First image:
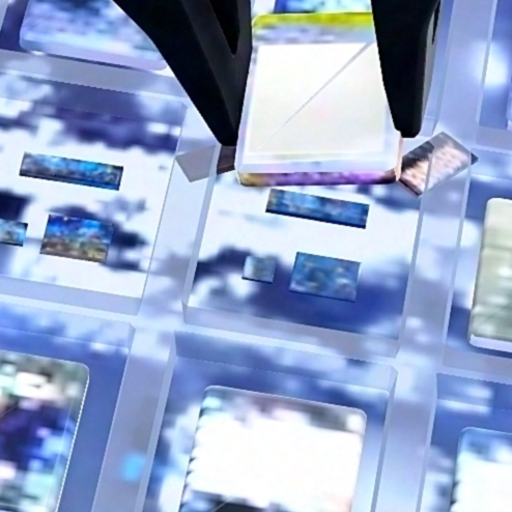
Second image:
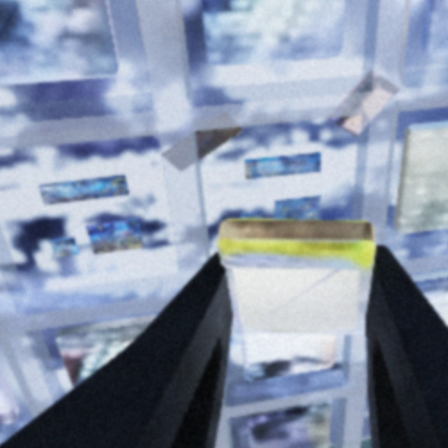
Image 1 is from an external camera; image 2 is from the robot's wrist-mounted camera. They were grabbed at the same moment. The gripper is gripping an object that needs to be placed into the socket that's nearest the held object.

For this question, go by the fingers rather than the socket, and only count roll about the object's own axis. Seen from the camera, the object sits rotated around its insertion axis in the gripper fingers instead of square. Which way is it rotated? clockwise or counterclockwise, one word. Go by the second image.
counterclockwise

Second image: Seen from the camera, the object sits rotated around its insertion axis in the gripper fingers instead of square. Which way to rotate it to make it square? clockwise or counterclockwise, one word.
clockwise

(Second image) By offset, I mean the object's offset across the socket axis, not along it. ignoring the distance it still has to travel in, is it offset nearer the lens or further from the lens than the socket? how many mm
nearer the lens, 4.9 mm

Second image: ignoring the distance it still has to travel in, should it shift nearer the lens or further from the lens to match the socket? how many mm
further from the lens, 4.9 mm

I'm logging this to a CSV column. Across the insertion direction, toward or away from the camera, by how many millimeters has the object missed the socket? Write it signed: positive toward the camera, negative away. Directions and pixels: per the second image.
4.9

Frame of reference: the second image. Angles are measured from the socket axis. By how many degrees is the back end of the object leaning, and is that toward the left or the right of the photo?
13°, toward the left.

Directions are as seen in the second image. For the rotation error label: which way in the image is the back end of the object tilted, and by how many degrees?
Left, 13°

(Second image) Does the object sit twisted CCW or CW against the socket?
It sits twisted 3° CCW.

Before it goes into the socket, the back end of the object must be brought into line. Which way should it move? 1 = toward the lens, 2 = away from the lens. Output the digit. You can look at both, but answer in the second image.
1

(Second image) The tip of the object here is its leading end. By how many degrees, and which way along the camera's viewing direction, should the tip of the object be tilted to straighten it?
8° away from the camera
